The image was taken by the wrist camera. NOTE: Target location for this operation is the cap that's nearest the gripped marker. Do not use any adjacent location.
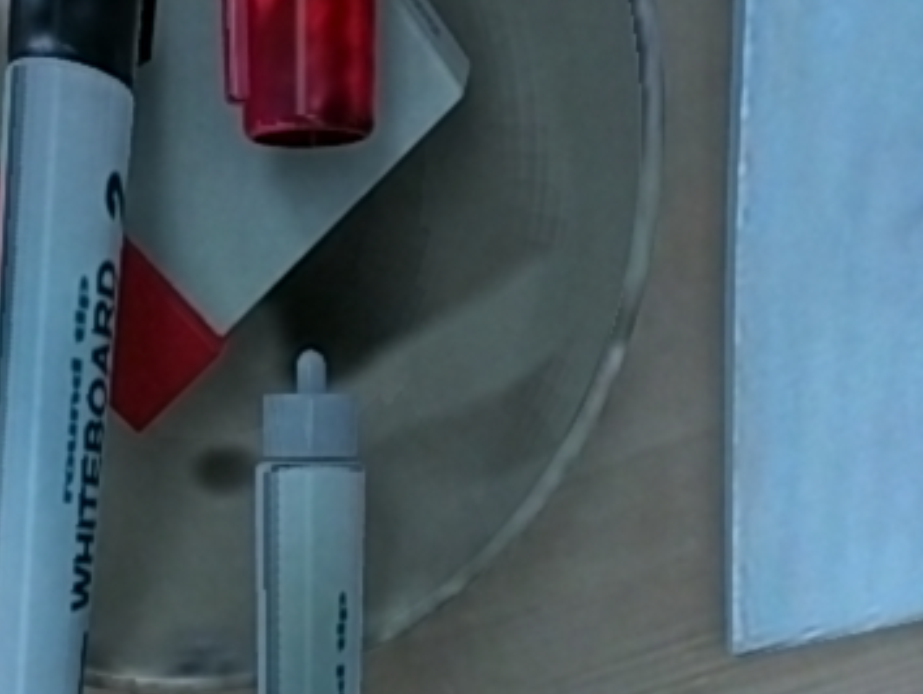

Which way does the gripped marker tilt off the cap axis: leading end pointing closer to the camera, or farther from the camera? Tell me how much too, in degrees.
Farther, 5 degrees

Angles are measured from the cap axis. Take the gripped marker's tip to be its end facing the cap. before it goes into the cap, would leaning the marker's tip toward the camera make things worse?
no
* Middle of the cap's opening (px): [308, 138]
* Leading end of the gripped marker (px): [310, 350]
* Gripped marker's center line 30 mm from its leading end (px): [309, 604]
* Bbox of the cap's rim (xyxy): [252, 129, 364, 147]
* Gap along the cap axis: 21.7 mm
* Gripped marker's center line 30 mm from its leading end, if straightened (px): [312, 600]
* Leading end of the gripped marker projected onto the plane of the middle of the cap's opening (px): [309, 135]
